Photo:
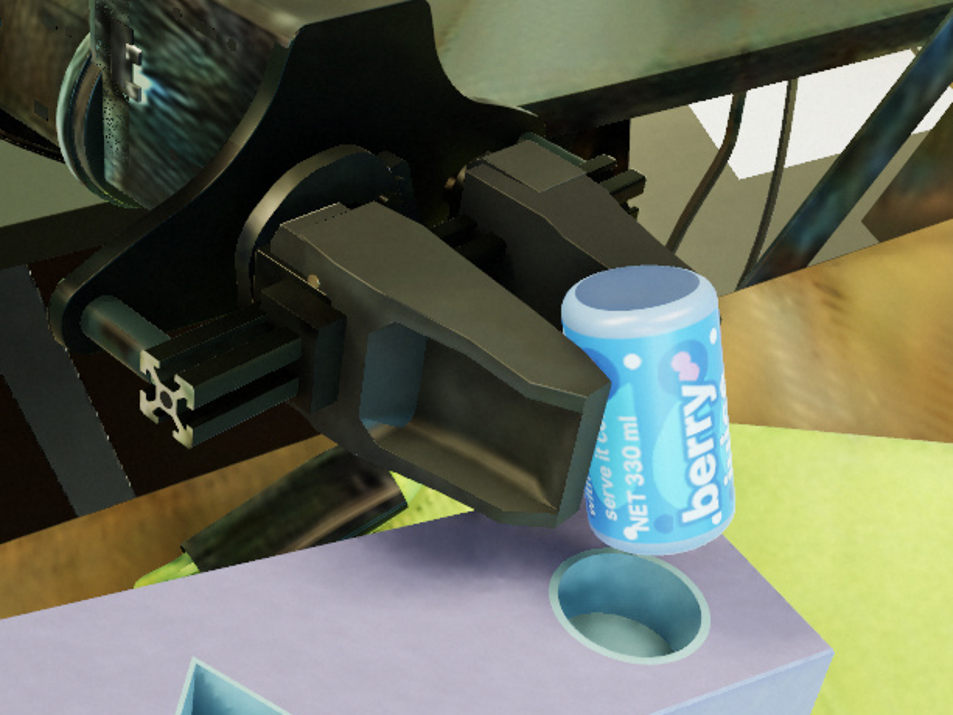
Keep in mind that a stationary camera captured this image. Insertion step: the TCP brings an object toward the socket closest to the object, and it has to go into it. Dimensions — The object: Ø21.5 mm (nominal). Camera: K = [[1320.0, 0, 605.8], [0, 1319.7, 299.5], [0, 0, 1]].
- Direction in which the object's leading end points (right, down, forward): [0.11, 0.93, 0.34]
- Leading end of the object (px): (662, 526)
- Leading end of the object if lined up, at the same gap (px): (653, 520)
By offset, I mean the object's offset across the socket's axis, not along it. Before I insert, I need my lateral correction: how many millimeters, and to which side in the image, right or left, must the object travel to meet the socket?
1.5 mm, left
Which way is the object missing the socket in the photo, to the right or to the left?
It's missing it to the right.
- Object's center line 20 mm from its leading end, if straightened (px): (695, 413)
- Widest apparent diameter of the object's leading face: 140 px
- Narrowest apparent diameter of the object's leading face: 70 px
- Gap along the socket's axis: 16.0 mm
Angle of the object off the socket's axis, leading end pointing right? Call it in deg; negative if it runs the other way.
20
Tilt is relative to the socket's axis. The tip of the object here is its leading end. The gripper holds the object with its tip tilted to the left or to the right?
The tip is tilted to the right.
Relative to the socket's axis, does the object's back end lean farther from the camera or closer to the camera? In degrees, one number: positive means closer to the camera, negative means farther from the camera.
-5
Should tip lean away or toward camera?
away
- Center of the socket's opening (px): (629, 603)
